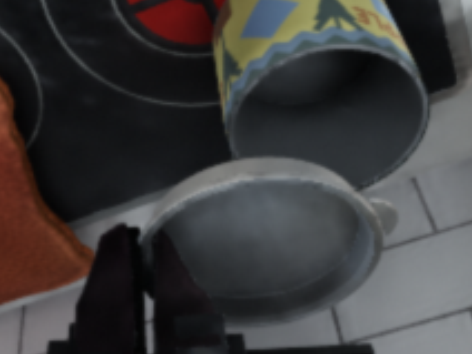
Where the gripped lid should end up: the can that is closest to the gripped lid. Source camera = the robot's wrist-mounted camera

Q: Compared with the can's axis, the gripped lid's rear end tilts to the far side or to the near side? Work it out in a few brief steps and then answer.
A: If it were straight, the gripped lid would be seen about 49° from end-on
It's seen about 52° from end-on
Its rear end leans 52 - 49 = 3° to the far side, so its leading end points to the near side
Answer: Far side
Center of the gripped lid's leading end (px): (254, 231)
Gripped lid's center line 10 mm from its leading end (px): (259, 262)
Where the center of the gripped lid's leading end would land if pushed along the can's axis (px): (238, 134)
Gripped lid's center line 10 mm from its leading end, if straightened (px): (259, 260)
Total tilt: 3°
